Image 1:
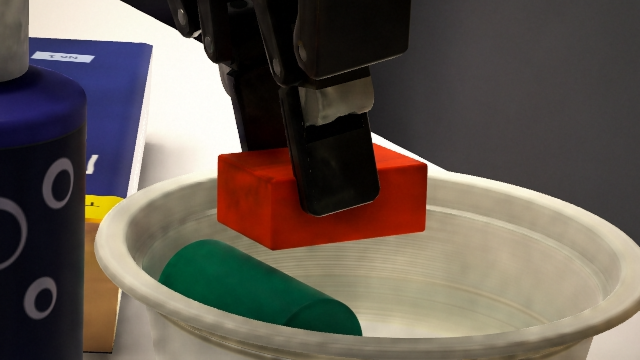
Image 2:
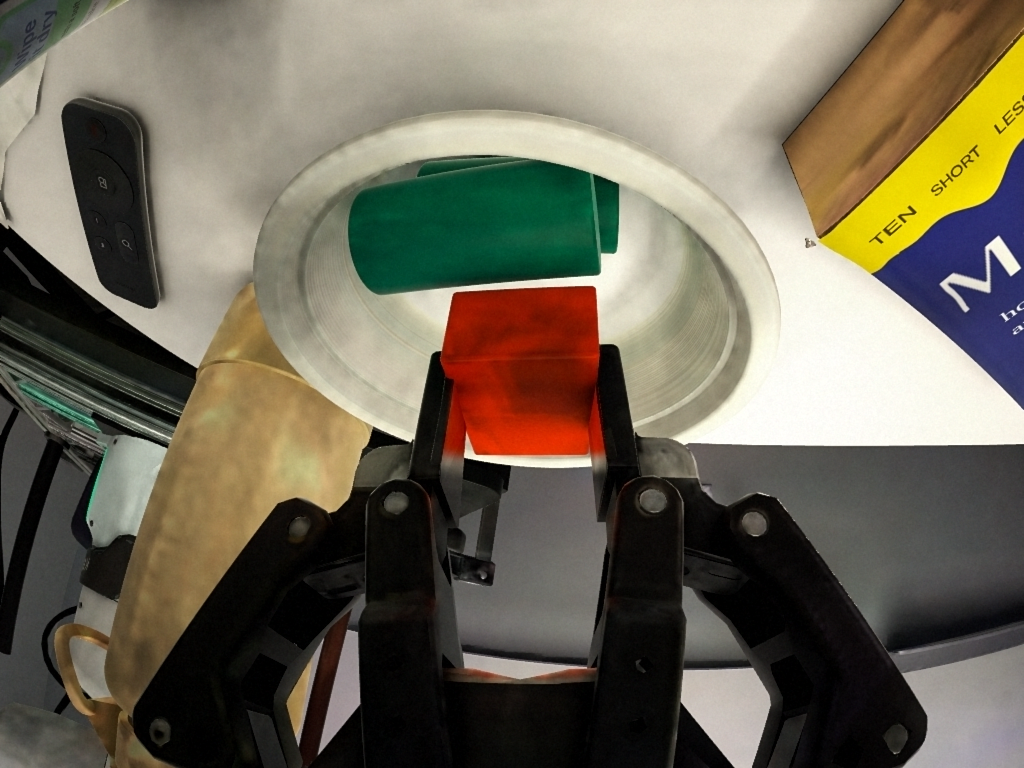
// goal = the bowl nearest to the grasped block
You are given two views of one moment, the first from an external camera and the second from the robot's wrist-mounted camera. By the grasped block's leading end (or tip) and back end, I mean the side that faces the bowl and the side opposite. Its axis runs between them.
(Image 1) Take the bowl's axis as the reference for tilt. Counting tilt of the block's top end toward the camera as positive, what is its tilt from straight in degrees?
-3°
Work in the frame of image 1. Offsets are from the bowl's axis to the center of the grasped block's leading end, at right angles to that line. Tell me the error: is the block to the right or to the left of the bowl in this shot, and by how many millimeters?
To the left, 15 millimeters
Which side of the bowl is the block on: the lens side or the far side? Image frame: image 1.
the far side
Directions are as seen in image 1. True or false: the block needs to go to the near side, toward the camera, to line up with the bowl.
True
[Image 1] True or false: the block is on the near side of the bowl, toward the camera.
False
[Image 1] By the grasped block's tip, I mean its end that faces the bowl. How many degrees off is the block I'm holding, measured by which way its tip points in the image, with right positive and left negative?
2°
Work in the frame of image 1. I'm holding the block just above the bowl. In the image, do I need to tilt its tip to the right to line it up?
No
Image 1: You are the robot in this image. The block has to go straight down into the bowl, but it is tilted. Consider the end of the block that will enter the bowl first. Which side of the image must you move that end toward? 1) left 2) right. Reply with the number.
1
